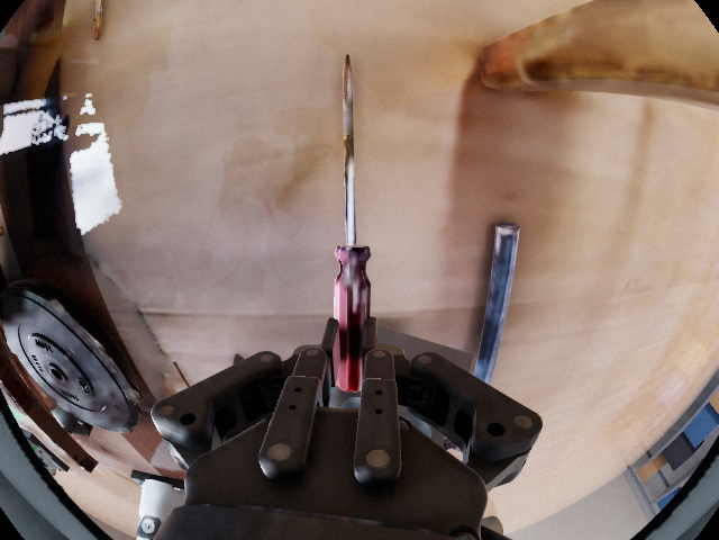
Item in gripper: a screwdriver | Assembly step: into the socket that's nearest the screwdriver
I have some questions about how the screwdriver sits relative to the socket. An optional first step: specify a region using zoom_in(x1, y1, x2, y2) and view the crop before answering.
zoom_in(260, 250, 490, 480)
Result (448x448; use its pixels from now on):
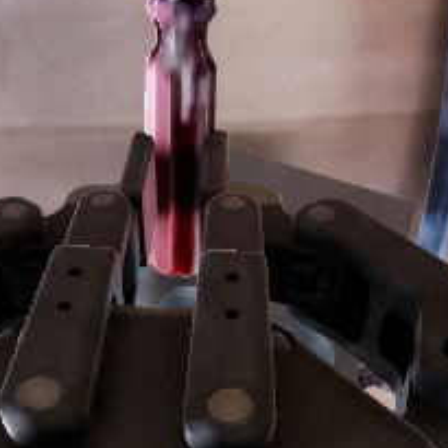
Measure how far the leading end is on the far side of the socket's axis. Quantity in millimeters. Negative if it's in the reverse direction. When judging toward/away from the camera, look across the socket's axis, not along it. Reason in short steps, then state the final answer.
Leading end at x=179, y=265, socket at x=191, y=313
Gap along the axis ≈ 14.4 mm
Pushed straight in, it lands at x=181, y=291
Its miss has a component of 22.1 px further from the camera
Scale that way ≈ 2.47 px/mm
Offset = 22.1 / 2.47 = 8.9 mm
Answer: +8.9
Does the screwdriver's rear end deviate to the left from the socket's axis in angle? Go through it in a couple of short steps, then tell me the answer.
Leading end at x=179, y=265
50 mm back along its center line: x=179, y=113
If it were straight, that would be at x=171, y=142
The difference has a component of 8.5 px to the right
At about 3.74 px/mm, that's 8.5 / 3.74 = 2.3 mm
Its rear end leans asin(2.3 / 50) = 3° that way, so its leading end points to the left
Answer: no
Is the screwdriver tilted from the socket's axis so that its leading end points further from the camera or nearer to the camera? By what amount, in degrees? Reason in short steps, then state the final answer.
If it were straight, the screwdriver would be seen about 38° from end-on
It's seen about 57° from end-on
Its rear end leans 57 - 38 = 19° further from the camera, so its leading end points nearer to the camera
Answer: nearer, 19°
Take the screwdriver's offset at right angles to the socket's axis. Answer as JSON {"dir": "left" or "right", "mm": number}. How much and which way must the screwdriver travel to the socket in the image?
{"dir": "right", "mm": 3.0}
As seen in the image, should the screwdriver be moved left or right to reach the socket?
Right
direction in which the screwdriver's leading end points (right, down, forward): [-0.01, 0.98, 0.18]
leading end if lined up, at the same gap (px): x=190, y=287
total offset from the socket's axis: 9.4 mm
